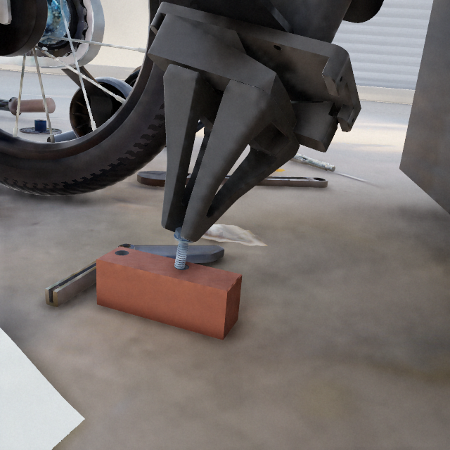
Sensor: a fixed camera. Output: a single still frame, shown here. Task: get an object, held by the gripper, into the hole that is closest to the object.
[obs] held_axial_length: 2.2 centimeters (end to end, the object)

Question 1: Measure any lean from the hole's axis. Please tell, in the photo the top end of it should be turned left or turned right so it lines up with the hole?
left
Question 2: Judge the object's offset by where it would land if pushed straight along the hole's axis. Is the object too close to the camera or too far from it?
Too close
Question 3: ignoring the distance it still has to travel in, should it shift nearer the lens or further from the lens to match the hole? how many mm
further from the lens, 3.8 mm
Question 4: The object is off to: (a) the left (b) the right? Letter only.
a
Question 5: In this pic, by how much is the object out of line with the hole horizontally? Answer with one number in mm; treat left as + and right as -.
+1.4 mm
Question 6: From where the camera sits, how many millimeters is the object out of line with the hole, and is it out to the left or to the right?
1.4 mm, to the left
